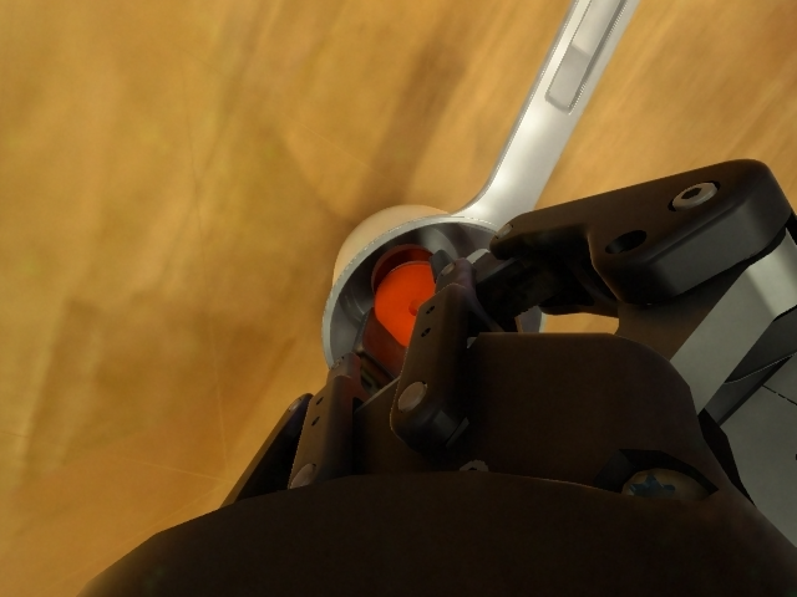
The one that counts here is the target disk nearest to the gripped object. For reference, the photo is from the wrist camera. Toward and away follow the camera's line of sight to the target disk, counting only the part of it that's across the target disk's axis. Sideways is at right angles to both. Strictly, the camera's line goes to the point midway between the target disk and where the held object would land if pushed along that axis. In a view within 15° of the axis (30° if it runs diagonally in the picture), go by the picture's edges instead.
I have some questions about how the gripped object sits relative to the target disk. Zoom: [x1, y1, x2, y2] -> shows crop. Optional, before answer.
[340, 220, 490, 370]
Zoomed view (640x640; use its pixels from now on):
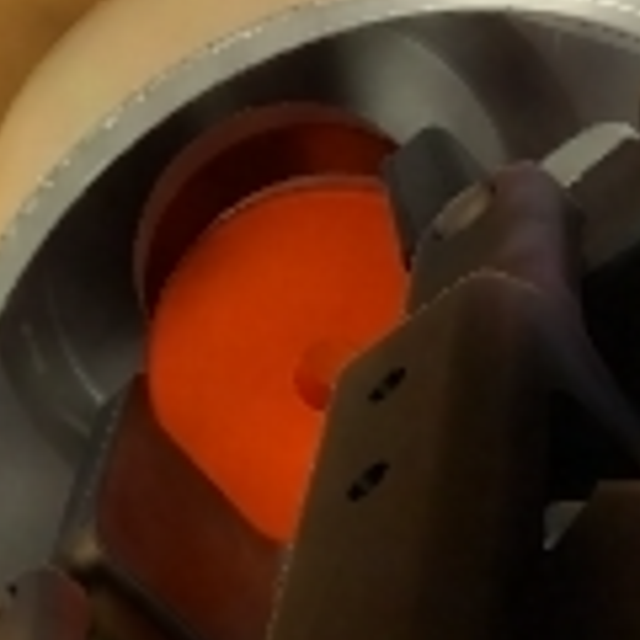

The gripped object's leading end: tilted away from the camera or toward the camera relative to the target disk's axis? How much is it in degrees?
19 degrees away

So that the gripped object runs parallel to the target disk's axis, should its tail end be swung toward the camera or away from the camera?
away

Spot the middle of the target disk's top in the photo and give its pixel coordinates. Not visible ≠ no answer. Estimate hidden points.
(305, 282)

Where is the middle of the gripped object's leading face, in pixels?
(339, 350)

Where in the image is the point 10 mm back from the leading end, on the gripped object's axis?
(331, 376)

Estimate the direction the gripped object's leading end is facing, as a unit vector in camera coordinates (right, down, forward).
[0.13, -0.24, 0.96]

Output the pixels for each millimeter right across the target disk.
8.8

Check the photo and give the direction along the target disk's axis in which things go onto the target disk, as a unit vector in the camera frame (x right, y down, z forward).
[-0.20, -0.40, 0.89]

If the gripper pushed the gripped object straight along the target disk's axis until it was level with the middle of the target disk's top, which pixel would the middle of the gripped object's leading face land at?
(299, 284)

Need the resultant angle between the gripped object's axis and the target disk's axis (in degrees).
22
